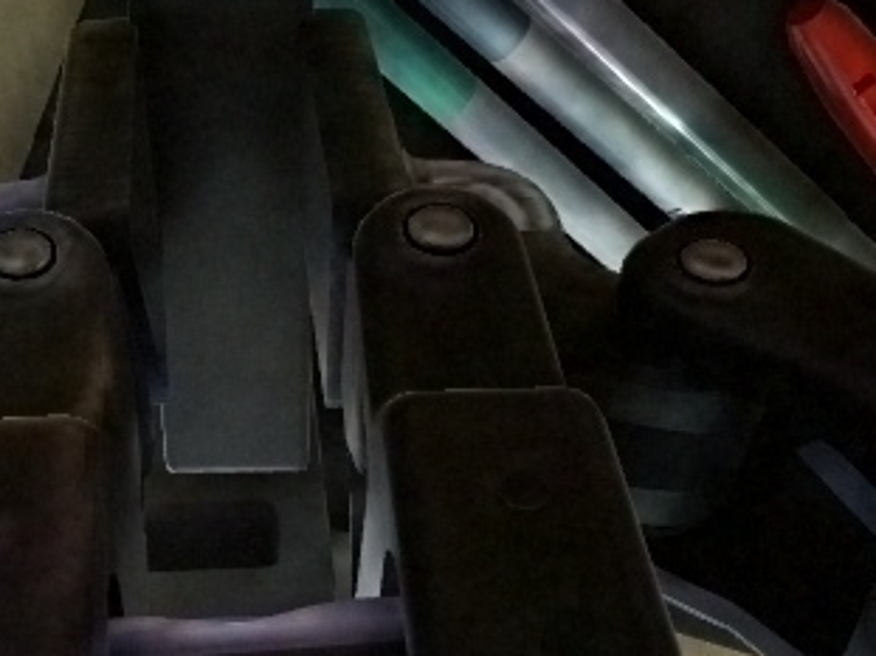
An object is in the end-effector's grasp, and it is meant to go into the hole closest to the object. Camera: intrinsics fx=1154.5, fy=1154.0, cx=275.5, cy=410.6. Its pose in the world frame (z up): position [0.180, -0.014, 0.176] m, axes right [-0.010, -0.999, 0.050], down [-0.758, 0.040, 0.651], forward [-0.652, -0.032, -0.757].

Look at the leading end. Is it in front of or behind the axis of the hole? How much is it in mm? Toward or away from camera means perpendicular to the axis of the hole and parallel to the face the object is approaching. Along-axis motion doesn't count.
behind, 1.6 mm
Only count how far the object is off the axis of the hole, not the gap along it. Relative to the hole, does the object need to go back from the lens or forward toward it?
Forward toward the lens, 1.6 mm.
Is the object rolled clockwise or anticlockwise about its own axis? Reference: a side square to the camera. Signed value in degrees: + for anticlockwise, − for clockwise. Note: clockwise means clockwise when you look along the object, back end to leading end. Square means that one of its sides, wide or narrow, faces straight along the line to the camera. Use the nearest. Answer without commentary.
-2
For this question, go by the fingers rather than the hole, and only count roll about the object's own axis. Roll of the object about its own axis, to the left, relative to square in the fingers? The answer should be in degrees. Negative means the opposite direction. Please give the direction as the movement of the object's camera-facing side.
2
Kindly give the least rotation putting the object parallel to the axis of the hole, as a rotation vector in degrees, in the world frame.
[0, -4, 0]
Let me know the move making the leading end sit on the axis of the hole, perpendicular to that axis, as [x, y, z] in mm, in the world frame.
[0.0, 6.6, 1.8]
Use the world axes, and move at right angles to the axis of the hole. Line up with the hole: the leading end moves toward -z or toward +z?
+z
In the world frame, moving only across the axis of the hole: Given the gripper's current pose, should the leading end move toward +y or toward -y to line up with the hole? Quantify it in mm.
+y, 6.6 mm
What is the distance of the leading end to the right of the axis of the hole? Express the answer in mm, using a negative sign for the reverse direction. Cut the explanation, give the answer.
6.6
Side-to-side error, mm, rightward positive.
6.6 mm
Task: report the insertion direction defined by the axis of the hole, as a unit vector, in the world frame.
[-1.00, 0.00, 0.00]
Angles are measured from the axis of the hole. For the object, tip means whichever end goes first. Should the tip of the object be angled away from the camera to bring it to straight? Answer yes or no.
yes
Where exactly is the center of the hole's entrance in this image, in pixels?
(191, 535)
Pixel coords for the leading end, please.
(237, 459)
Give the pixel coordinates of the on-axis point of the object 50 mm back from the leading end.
(224, 79)
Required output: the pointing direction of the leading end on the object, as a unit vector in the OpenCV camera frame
[0.01, 0.81, 0.59]
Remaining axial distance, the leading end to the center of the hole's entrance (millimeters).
11.9 mm
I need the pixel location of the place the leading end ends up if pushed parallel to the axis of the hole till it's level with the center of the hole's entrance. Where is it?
(240, 523)
